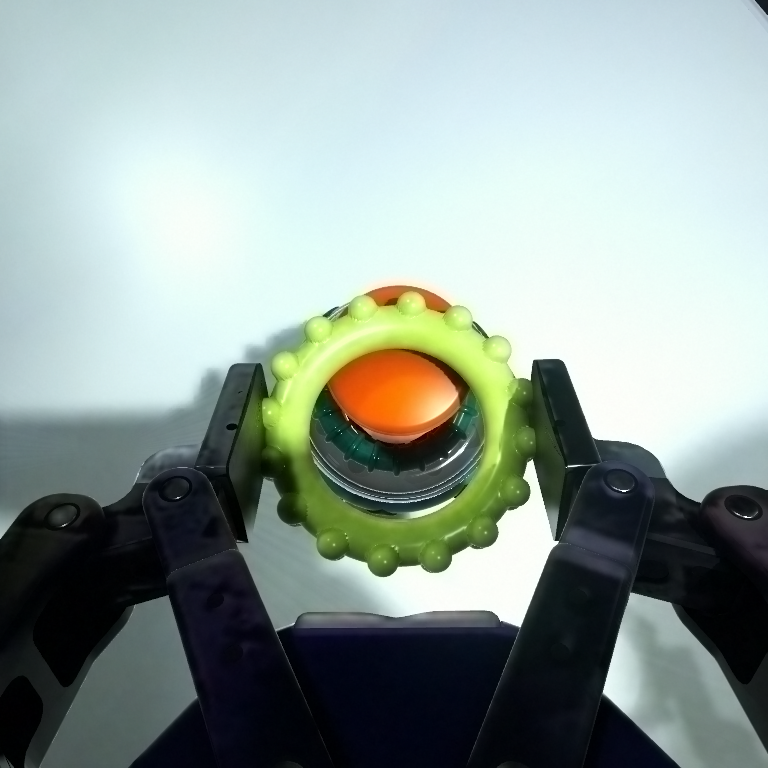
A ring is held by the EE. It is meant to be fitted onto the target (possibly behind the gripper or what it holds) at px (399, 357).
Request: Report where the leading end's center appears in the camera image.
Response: (396, 436)
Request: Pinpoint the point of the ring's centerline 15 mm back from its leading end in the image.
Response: (397, 425)
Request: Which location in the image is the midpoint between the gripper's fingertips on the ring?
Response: (396, 376)
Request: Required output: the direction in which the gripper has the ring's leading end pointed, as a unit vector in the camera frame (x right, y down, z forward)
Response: [0.01, 0.24, 0.97]
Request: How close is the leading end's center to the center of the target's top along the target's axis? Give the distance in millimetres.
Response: Unclear when looking along the axis: about 0 to 8 mm. A side view would settle it.
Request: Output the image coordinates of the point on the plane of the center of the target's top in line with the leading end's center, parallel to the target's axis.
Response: (396, 437)
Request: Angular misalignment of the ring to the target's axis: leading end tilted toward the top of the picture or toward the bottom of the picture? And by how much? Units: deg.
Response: Down, 7°
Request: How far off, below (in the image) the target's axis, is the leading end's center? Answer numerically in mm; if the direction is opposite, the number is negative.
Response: +20.6
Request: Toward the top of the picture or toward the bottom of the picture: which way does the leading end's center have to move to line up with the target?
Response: Up
